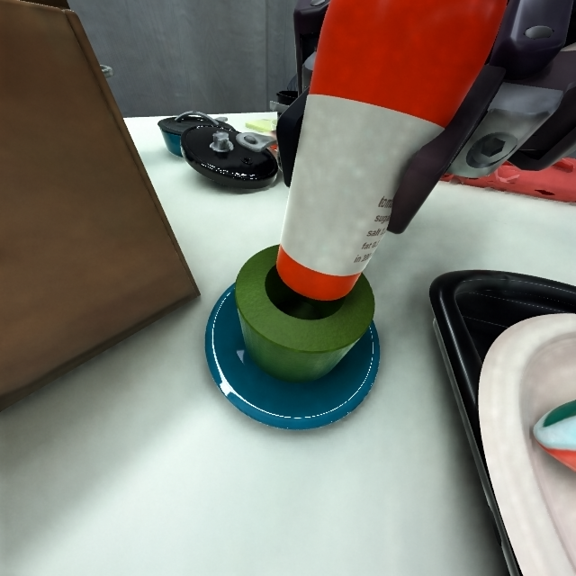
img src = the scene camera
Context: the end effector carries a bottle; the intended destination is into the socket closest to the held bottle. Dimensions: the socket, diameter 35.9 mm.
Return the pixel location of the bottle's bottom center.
[312, 276]
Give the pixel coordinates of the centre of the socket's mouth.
[305, 284]
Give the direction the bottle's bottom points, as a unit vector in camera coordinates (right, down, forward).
[-0.20, 0.72, 0.66]
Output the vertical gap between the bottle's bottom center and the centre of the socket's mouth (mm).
2.9 mm
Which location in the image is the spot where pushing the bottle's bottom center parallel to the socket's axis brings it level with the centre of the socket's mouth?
[311, 280]
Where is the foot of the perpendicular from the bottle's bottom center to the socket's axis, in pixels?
[306, 279]
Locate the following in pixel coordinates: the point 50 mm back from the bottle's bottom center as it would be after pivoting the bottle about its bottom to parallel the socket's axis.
[354, 128]
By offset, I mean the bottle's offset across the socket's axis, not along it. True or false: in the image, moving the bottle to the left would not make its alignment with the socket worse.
True
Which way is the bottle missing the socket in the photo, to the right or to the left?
It's missing it to the right.
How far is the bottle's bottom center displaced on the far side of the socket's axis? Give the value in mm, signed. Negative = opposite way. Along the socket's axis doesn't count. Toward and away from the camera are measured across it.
3.1
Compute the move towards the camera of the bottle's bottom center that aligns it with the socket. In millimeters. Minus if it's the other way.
3.1
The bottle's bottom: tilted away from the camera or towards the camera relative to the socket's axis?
Towards
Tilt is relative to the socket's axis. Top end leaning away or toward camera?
away
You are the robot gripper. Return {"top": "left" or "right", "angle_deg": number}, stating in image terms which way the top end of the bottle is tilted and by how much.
{"top": "right", "angle_deg": 4.1}
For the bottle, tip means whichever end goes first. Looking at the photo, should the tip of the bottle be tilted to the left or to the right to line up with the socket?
To the right.
